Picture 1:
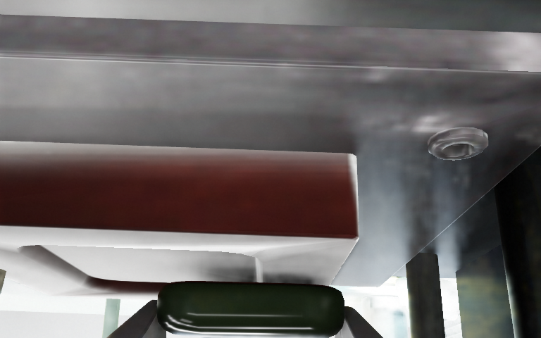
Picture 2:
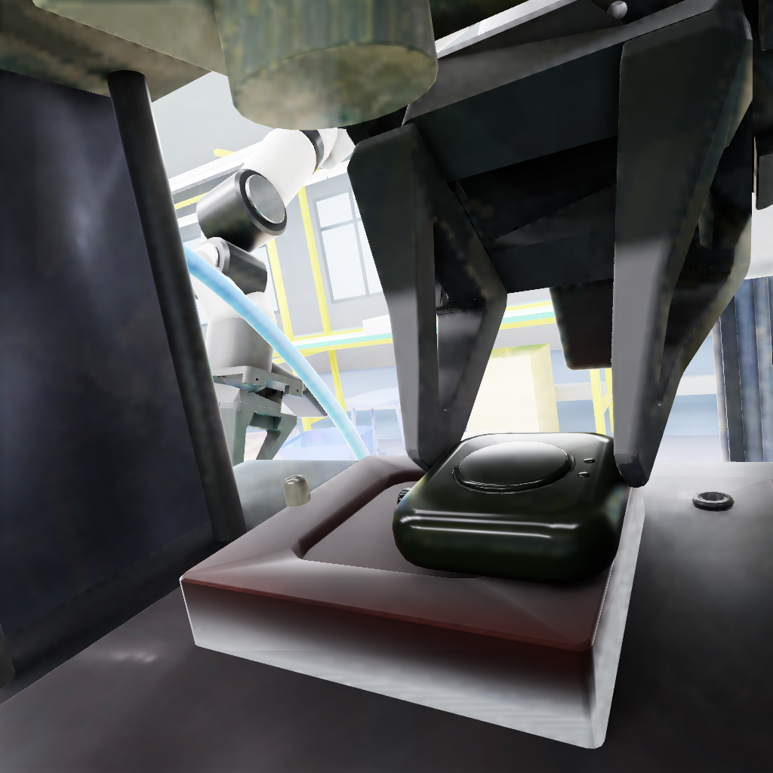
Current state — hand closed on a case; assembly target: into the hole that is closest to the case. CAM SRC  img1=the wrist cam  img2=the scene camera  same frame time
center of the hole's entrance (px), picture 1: (158, 276)
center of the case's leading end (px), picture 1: (253, 292)
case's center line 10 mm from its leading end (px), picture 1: (251, 336)
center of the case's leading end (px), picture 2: (519, 514)
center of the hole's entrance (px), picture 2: (430, 509)
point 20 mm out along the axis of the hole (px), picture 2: (416, 424)
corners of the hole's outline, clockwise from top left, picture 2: (273, 556), (392, 468), (562, 470), (497, 583)
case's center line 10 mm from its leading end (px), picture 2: (512, 467)
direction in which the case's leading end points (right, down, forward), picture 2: [0.19, 0.96, 0.22]
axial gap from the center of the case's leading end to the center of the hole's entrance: 2.1 mm
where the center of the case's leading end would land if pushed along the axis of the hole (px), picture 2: (520, 524)
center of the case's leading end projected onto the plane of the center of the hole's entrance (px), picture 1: (253, 283)
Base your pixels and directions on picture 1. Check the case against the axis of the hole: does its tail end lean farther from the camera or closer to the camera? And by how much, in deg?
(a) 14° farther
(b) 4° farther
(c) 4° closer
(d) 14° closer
b
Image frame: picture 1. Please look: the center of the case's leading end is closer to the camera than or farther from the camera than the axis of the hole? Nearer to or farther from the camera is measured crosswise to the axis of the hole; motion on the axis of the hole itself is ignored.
farther
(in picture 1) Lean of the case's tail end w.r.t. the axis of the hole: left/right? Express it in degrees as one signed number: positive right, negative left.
1
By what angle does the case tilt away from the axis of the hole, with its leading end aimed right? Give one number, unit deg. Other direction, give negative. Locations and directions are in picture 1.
-1
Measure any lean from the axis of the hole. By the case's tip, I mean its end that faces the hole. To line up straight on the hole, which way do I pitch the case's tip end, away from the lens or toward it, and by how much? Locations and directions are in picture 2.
Toward the lens, 4°
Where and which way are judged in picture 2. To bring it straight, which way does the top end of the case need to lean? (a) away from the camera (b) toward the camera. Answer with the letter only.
a
